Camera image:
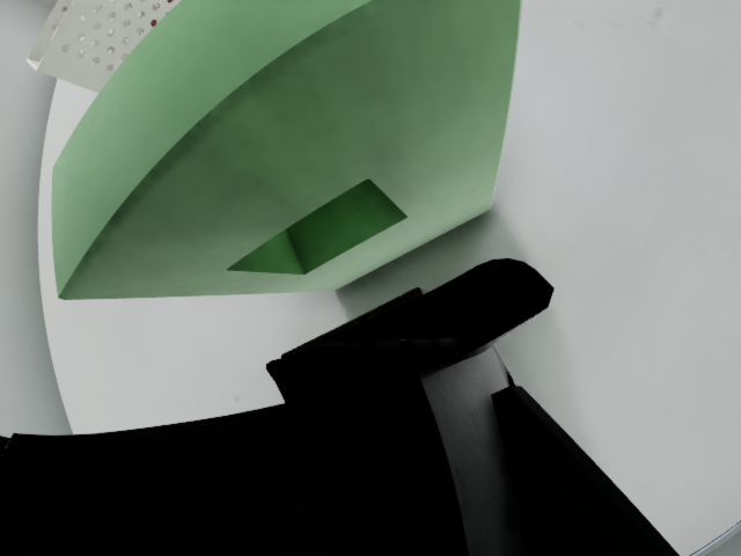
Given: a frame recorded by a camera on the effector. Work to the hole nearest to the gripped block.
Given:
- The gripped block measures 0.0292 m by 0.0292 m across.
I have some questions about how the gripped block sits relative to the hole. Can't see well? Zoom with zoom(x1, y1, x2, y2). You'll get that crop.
zoom(180, 30, 560, 410)
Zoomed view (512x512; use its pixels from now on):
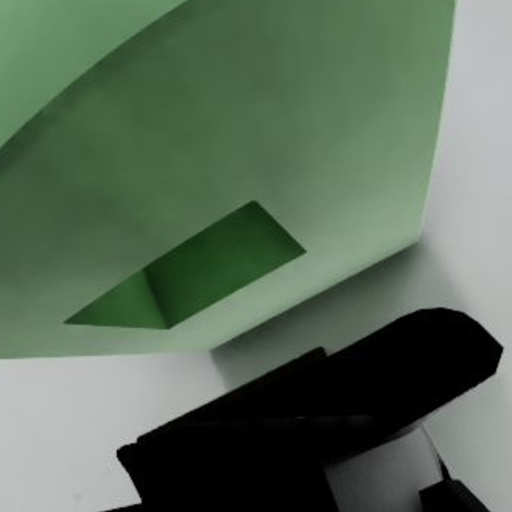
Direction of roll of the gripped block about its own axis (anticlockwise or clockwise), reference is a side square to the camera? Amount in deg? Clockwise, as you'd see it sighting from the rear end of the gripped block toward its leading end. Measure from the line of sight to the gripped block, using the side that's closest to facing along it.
anticlockwise, 14 degrees
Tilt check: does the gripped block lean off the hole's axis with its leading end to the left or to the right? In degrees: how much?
left, 1 degree
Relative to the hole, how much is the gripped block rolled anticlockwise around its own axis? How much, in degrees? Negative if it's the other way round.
-5
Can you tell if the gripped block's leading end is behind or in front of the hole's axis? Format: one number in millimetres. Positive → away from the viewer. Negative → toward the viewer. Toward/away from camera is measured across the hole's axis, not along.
8.7
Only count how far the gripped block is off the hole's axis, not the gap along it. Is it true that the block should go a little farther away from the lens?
No
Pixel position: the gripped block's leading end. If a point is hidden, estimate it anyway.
(248, 388)
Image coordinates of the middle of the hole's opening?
(199, 281)
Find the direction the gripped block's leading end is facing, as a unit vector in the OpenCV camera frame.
[-0.44, -0.89, 0.15]
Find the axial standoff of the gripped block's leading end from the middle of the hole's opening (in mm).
16.9 mm
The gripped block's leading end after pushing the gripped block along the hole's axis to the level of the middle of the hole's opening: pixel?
(206, 296)
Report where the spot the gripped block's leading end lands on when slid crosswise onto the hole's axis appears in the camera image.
(246, 386)
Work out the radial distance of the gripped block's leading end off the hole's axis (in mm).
8.7 mm
